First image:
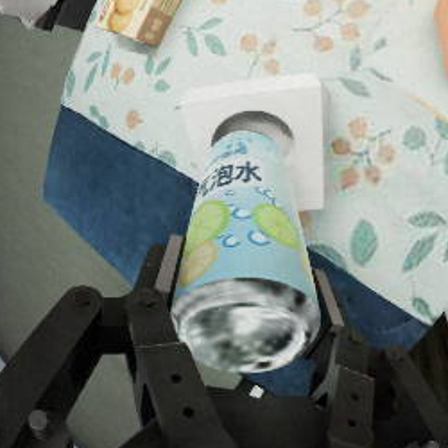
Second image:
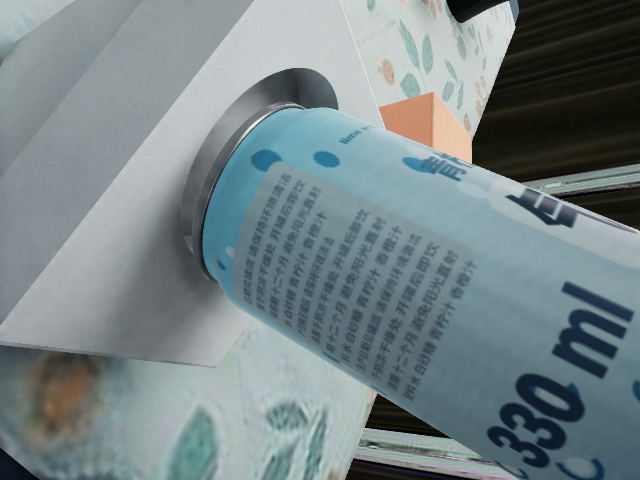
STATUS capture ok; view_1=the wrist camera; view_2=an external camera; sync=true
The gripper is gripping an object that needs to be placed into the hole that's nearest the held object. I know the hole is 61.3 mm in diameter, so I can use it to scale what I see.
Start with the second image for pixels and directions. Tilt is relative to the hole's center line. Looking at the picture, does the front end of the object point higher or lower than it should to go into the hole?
lower
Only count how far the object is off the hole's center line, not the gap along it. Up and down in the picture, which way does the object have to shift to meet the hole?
Up
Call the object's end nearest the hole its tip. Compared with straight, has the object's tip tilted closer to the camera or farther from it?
Closer to the camera.
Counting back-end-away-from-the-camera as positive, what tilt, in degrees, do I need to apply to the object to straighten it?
-3 degrees
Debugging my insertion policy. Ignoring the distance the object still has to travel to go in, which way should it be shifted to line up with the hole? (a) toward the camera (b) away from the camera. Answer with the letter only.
b
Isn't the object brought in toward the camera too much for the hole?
Yes
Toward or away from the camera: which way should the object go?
Away from the camera
